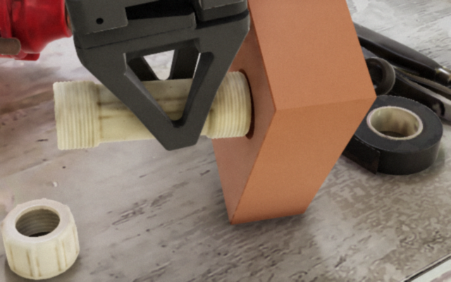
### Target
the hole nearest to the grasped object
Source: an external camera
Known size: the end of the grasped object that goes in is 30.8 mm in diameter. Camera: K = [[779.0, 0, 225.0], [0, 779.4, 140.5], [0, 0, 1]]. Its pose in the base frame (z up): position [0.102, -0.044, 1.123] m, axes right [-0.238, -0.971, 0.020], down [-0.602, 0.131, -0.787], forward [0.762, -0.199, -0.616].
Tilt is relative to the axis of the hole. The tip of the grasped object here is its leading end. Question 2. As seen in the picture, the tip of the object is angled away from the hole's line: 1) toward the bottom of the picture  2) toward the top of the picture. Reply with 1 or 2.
1
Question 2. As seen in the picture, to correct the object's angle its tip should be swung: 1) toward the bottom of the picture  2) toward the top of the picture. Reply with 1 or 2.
2
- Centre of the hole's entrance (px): [245, 103]
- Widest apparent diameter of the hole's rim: 71 px
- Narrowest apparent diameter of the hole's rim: 16 px
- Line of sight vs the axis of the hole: 77°
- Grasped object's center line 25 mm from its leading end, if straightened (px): [191, 110]
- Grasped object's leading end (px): [243, 103]
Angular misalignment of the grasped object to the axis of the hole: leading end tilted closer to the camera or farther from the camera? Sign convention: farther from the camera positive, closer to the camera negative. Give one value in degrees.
1
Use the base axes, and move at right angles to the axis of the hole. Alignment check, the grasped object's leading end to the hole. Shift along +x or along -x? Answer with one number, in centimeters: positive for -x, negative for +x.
0.0
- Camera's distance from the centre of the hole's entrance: 36.9 cm
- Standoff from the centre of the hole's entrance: 0.1 cm
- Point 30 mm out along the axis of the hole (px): [182, 111]
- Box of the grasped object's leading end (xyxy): [234, 71, 251, 135]
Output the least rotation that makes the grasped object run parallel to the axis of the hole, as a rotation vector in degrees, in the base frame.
[-4, 0, 1]
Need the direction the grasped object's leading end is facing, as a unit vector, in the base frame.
[-0.01, -1.00, -0.06]
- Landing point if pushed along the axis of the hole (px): [245, 103]
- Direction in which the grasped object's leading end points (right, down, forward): [0.97, -0.07, 0.23]
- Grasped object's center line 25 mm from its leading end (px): [191, 107]
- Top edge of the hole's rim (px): [240, 68]
